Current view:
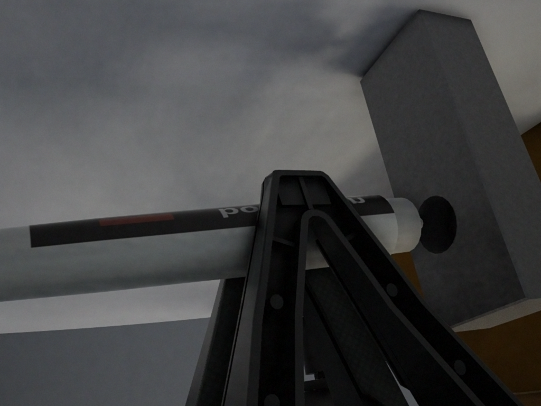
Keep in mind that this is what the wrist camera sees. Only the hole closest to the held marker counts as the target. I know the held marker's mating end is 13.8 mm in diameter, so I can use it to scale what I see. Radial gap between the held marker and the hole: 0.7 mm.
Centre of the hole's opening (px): [435, 224]
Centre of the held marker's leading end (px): [421, 222]
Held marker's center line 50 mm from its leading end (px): [243, 240]
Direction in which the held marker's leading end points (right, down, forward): [0.90, -0.06, 0.43]
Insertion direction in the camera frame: [0.91, 0.01, 0.41]
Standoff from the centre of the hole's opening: 4.3 mm
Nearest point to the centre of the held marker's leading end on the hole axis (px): [422, 224]
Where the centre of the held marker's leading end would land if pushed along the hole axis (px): [433, 222]

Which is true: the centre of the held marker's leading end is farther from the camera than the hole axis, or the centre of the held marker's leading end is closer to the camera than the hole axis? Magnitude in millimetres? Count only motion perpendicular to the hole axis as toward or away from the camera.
Farther, 0.6 mm

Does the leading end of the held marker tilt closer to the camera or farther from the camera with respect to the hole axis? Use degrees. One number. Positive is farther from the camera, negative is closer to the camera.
1
